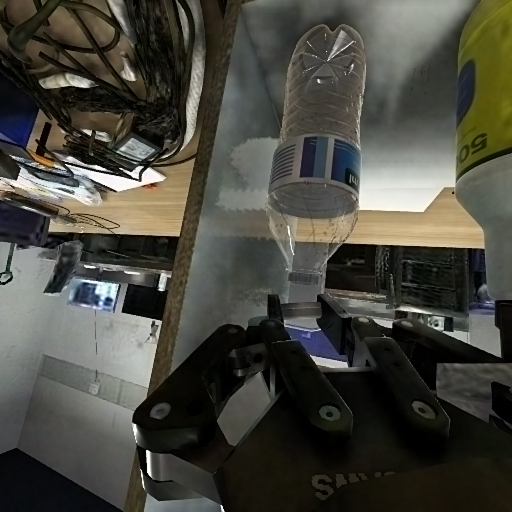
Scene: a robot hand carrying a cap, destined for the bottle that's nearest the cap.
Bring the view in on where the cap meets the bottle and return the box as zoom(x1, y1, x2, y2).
zoom(260, 250, 360, 350)
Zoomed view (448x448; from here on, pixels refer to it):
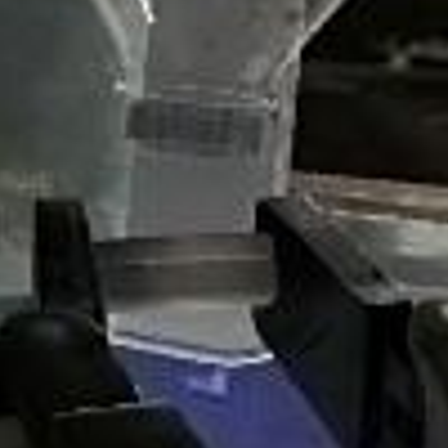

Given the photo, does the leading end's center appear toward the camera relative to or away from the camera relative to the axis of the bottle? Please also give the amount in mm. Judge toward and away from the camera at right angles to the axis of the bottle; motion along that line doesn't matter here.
Hard to tell from this view: probably between 31.0 mm toward and 3.0 mm toward. A closer look or another angle would help.

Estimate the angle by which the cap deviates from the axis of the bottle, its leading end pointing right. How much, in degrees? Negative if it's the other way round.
-11.0
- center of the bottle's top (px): (189, 149)
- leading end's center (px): (177, 239)
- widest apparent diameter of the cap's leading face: 188 px
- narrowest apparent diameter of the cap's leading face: 8 px
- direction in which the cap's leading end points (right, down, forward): [-0.05, -0.97, 0.23]
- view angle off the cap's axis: 87.7°
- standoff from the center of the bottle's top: 14.2 mm
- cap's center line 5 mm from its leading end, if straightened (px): (173, 274)
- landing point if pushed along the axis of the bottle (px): (187, 140)
